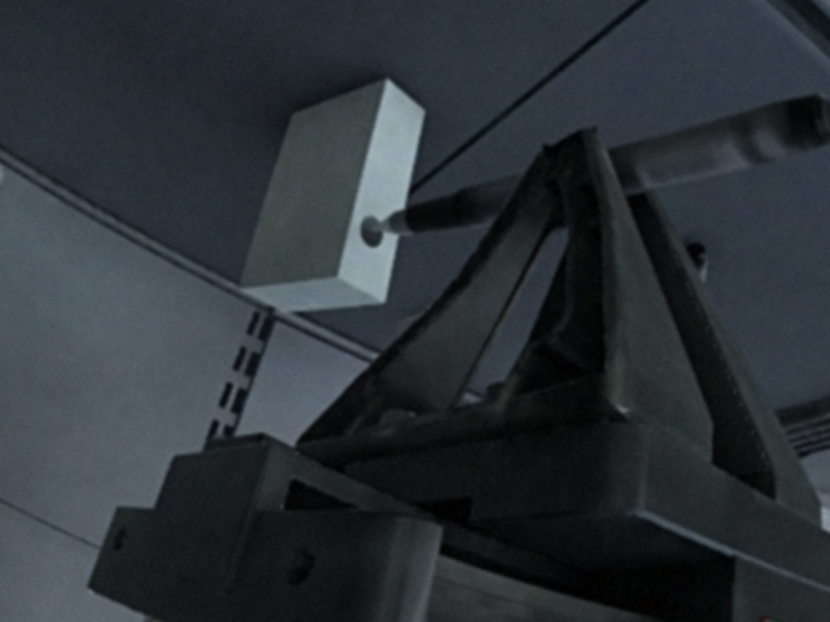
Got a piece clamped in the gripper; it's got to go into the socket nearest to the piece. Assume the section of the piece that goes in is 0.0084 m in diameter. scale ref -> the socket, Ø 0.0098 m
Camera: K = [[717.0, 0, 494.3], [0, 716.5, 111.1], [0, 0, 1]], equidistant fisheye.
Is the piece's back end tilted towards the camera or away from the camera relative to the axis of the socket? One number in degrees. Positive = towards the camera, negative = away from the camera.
15
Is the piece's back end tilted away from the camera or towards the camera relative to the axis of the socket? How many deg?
towards, 15°
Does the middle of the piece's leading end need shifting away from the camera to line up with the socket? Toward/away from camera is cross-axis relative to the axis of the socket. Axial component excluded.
yes
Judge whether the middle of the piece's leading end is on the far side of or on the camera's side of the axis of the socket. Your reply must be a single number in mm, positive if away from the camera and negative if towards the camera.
-6.9
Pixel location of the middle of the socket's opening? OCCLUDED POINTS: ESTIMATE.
(371, 231)
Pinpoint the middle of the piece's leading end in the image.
(371, 229)
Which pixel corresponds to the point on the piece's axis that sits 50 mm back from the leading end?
(480, 204)
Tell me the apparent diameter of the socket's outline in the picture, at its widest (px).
32 px
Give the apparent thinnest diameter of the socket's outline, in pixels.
22 px
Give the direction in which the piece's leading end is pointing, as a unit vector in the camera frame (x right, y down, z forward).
[-0.65, 0.24, 0.72]
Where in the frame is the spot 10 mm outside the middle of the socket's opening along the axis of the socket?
(395, 226)
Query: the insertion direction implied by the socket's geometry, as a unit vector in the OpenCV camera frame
[-0.82, 0.24, 0.52]
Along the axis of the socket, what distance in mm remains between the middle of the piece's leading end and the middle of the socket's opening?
6.8 mm
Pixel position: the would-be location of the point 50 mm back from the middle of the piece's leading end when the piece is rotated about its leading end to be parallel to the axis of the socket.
(515, 199)
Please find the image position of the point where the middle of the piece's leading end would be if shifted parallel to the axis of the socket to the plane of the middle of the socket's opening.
(355, 232)
